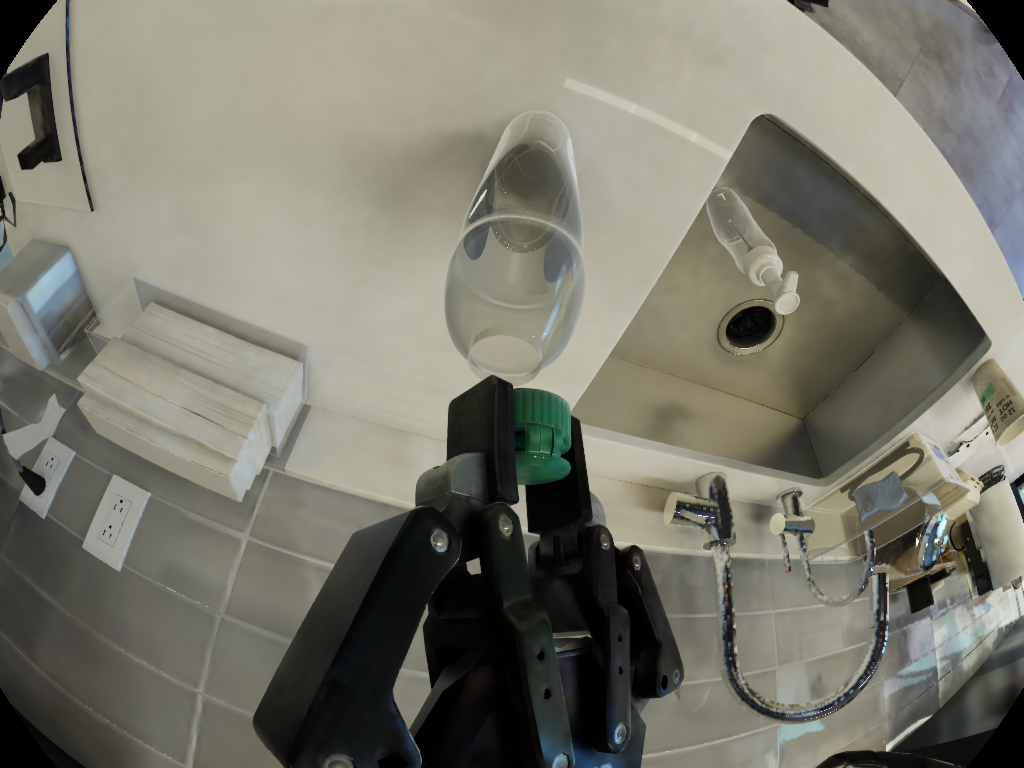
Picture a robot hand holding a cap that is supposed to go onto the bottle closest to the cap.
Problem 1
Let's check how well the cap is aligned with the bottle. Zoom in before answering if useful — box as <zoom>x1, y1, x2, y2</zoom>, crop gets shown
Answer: <zoom>420, 240, 680, 500</zoom>
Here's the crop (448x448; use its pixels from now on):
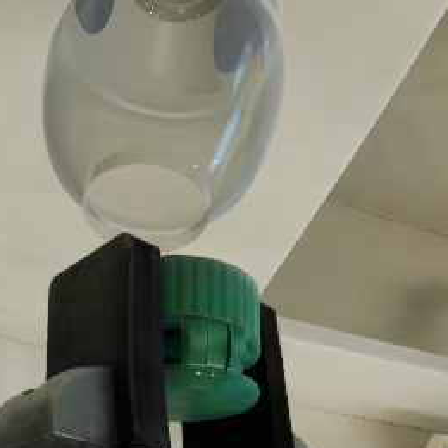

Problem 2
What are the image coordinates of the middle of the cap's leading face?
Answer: (178, 293)

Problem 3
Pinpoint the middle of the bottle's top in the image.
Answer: (147, 195)

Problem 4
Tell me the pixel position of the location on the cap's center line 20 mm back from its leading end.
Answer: (176, 397)

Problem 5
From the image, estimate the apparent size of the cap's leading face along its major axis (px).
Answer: 161 px

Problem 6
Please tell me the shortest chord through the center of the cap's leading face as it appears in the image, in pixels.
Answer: 72 px

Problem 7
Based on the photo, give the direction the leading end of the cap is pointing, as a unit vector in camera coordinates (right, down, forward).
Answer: [0.02, -0.87, 0.50]

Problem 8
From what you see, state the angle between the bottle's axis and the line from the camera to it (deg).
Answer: 45°

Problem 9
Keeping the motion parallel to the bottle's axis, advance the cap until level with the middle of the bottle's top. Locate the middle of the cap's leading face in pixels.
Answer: (183, 237)

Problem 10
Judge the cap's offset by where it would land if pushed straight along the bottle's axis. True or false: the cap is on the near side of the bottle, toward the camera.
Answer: False

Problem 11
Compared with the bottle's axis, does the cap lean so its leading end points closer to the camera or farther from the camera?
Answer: Closer

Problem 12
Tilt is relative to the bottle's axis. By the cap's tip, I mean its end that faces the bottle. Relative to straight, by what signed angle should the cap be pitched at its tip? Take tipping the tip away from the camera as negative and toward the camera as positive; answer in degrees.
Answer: -11°

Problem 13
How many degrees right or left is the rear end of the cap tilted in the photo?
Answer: 4° right.

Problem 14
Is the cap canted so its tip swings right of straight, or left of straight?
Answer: Left

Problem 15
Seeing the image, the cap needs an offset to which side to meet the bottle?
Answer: The left

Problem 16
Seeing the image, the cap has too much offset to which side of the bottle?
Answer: The right

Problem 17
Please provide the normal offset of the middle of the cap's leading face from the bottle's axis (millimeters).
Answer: 13.0 mm
